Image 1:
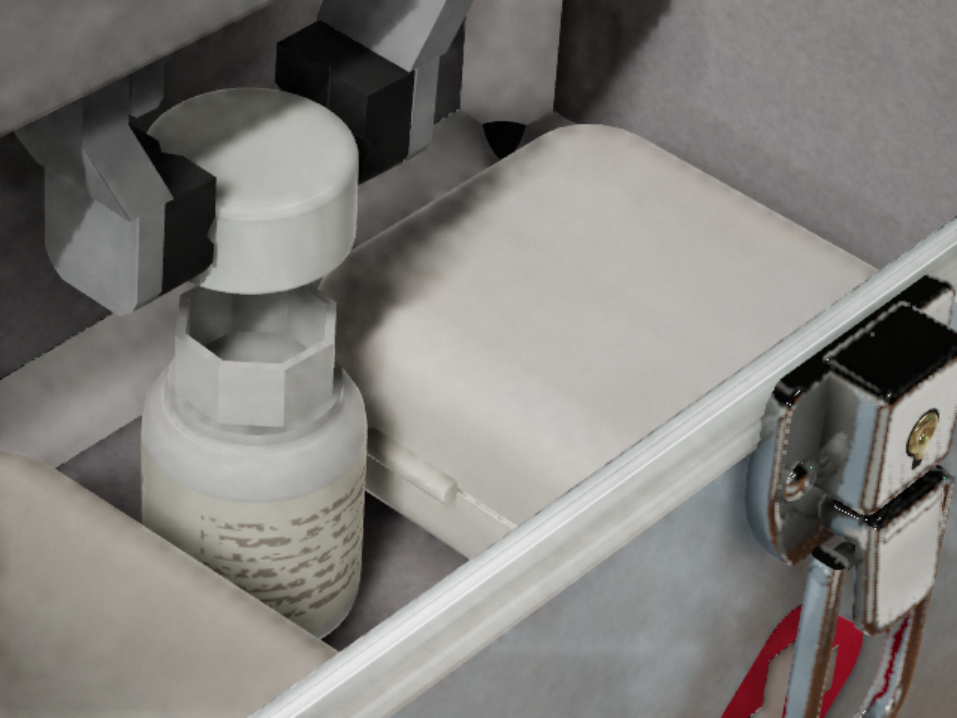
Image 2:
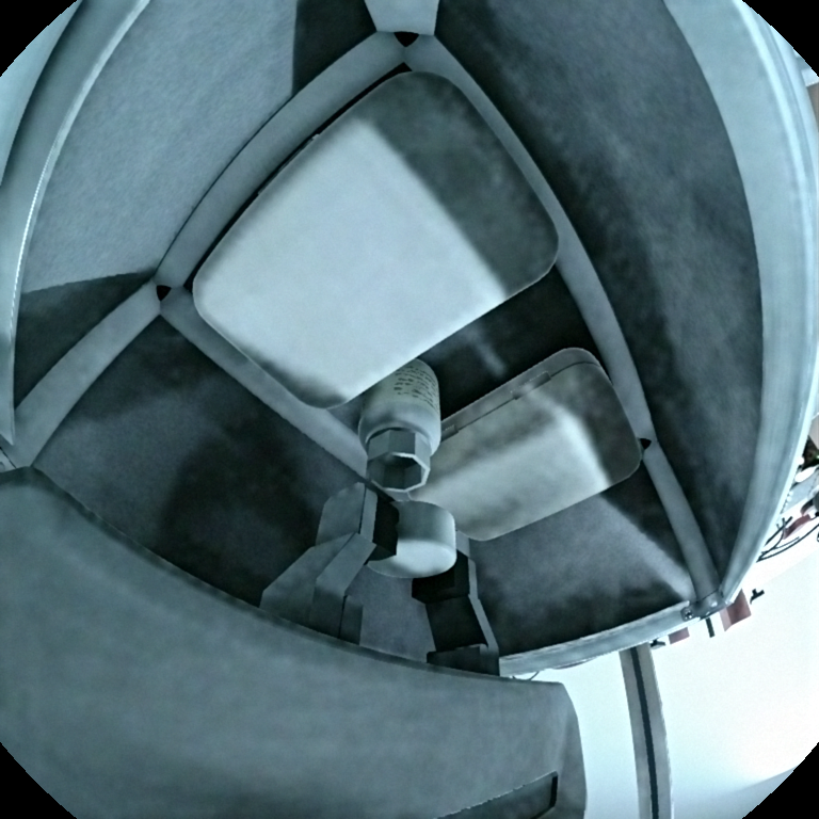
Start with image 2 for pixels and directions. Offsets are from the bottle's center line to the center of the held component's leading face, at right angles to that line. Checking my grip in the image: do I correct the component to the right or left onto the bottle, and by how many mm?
Left, 5.2 mm

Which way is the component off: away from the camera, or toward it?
away
